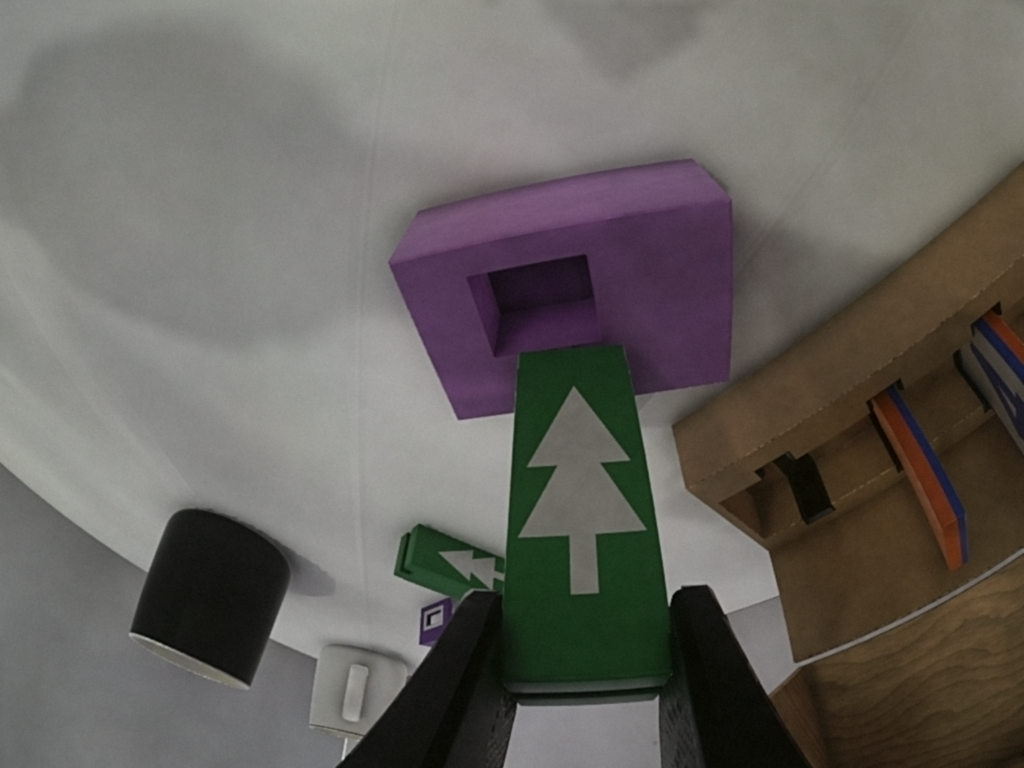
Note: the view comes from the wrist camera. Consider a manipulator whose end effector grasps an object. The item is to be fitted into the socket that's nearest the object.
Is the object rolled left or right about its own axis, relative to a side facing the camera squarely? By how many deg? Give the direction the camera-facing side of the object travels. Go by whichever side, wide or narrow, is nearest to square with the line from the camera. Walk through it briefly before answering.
Across its leading end, its midline runs from x=523, y=384 to x=623, y=377
Square to the camera, that would run from x=523, y=384 to x=623, y=377
So it's rolled about 0°
=> 0°
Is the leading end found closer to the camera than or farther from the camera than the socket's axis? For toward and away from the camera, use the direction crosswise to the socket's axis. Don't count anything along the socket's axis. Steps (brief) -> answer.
Leading end at x=573, y=380, socket at x=536, y=309
Gap along the axis ≈ 6.5 mm
Pushed straight in, it lands at x=572, y=363
Its miss has a component of 54.4 px farther from the camera
Scale that way ≈ 3.44 px/mm
Offset = 54.4 / 3.44 = 15.8 mm
=> farther
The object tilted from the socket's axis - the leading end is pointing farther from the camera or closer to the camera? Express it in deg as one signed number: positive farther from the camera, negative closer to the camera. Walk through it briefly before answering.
If it were straight, the object would be seen about 41° from end-on
It's seen about 42° from end-on
Its tail end leans 42 - 41 = 1° farther from the camera, so its leading end points closer to the camera
=> -1
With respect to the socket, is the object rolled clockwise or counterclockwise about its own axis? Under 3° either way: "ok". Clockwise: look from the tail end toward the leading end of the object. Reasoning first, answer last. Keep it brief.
Across its leading end, its midline runs from x=523, y=384 to x=623, y=377
Matched to the socket, that would run from x=524, y=388 to x=622, y=372
So it's rolled about 6° clockwise
=> clockwise
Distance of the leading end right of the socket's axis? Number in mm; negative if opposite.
8.0
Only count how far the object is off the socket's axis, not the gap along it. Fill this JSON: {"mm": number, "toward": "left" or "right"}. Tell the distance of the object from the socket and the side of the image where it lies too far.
{"mm": 8.0, "toward": "right"}
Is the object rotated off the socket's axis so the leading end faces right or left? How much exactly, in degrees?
left, 1°
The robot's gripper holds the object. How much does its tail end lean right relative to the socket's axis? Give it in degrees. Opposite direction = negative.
1
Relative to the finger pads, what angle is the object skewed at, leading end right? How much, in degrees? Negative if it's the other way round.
-3
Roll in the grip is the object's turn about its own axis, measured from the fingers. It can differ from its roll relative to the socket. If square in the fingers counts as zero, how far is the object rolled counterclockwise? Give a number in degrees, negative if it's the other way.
-1
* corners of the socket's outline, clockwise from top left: x=465, y=276, x=586, y=253, x=601, y=340, x=494, y=358
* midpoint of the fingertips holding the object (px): x=587, y=634
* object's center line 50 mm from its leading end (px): x=584, y=579
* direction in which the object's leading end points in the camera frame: [0.05, -0.67, 0.74]
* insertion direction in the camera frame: [0.06, -0.67, 0.74]
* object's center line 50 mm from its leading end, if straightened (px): x=581, y=579
